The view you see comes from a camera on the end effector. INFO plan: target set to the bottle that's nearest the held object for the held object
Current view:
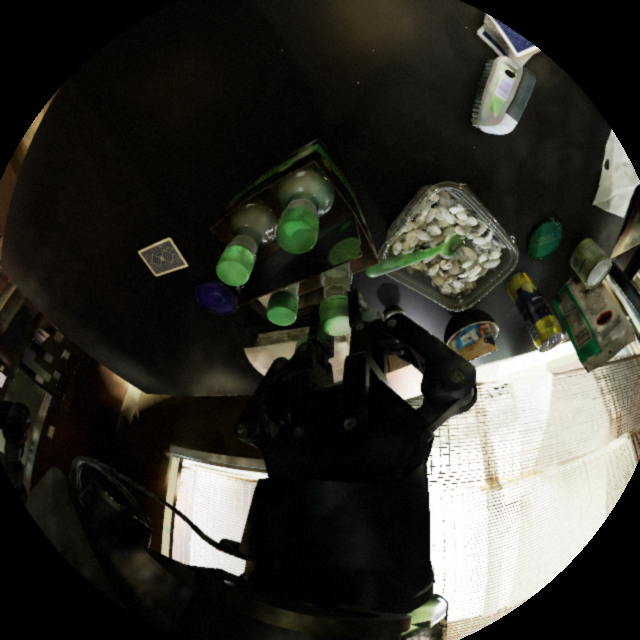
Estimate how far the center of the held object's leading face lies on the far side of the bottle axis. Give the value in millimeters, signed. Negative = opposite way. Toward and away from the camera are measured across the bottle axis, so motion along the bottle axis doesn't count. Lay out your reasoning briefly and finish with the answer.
Leading end at [336, 306], bottle at [336, 293]
Gap along the axis ≈ 10.4 mm
Pushed straight on, it lands at [336, 296]
Its miss has a component of 2.4 px away from the camera
Scale that way ≈ 0.95 px/mm
Offset = 2.4 / 0.95 = 2.5 mm
So: 2.5
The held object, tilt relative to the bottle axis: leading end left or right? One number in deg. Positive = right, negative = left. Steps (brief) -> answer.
Leading end at [336, 306]
10 mm back along its center line: [338, 317]
If it were straight, that would be at [337, 317]
The difference has a component of 1.4 px right
At about 1.44 px/mm, that's 1.4 / 1.44 = 1.0 mm
Its rear end leans asin(1.0 / 10) = 6° that way, so its leading end points left
So: -6
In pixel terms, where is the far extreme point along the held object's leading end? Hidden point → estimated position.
[337, 316]
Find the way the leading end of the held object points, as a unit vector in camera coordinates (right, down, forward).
[-0.07, -0.80, 0.60]
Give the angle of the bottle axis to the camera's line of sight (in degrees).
45
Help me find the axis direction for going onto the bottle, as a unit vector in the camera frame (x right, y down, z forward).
[0.03, -0.78, 0.63]
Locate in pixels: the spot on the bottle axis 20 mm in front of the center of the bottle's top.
[337, 314]
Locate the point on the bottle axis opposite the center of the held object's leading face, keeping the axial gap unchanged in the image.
[337, 304]
